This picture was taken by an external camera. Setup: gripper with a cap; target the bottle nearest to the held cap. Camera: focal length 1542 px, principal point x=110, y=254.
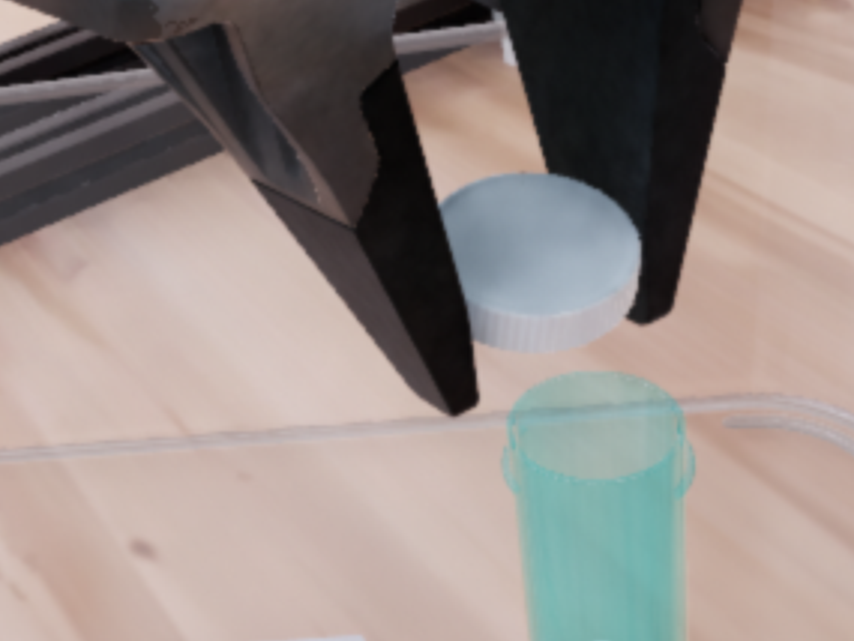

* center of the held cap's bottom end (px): x=527, y=277
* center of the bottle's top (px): x=594, y=424
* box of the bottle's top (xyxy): [505, 369, 686, 483]
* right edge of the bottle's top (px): x=686, y=420
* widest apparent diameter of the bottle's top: 181 px
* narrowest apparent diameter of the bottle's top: 114 px
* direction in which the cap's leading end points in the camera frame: [0.13, 0.72, 0.68]
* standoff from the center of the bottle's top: 23.5 mm
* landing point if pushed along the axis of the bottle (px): x=538, y=419
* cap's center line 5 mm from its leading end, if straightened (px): x=524, y=245
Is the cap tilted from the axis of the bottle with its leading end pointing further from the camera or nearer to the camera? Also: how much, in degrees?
9 deg further
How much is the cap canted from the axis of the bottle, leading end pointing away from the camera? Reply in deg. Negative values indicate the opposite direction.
9
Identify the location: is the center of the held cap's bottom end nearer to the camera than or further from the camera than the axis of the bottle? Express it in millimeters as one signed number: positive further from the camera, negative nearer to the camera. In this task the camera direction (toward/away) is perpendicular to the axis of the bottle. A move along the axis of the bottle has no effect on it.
1.4
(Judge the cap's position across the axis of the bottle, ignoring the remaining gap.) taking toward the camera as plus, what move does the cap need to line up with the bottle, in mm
+1.4 mm
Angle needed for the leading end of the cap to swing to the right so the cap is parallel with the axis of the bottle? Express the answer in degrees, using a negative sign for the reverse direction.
7
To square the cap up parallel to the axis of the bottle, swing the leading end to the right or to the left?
right
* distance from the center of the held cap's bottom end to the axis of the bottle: 7.2 mm
